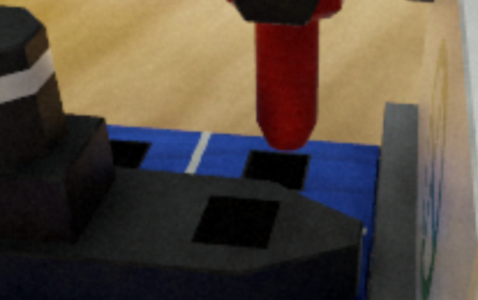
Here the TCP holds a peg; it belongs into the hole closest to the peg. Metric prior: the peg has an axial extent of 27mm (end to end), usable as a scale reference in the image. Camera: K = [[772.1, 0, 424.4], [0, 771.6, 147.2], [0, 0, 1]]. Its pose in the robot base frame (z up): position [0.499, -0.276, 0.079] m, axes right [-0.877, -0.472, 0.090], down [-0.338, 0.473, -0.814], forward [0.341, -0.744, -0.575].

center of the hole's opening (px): (237, 221)
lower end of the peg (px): (287, 144)
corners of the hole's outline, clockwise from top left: (210, 194), (281, 201), (266, 249), (190, 242)
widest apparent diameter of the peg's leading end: 49 px
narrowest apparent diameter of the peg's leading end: 22 px
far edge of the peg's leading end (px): (285, 133)
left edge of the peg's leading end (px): (262, 144)
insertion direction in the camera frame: [-0.09, 0.81, 0.57]
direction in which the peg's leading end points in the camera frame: [-0.08, 0.89, 0.45]
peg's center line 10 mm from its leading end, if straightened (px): (285, 62)
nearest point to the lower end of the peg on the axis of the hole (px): (234, 178)

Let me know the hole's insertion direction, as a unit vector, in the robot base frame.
[0.00, 0.00, -1.00]

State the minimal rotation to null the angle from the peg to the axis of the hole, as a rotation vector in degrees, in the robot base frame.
[-7, -4, 0]

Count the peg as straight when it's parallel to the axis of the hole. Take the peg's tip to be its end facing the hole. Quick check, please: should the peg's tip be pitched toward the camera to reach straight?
No

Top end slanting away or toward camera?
away

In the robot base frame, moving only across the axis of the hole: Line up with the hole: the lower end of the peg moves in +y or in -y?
+y

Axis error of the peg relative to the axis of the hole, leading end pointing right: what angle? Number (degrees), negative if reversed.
-1

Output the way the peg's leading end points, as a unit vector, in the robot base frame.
[-0.08, 0.13, -0.99]

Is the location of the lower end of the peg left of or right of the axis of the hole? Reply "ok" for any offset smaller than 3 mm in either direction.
right

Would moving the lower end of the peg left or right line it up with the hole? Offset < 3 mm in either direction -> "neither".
left

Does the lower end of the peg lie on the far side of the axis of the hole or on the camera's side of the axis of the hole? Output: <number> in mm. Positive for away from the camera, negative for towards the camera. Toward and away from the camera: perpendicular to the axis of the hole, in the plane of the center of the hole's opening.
5.7

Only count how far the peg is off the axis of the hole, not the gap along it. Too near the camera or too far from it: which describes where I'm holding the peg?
Too far from it.
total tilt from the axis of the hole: 9°
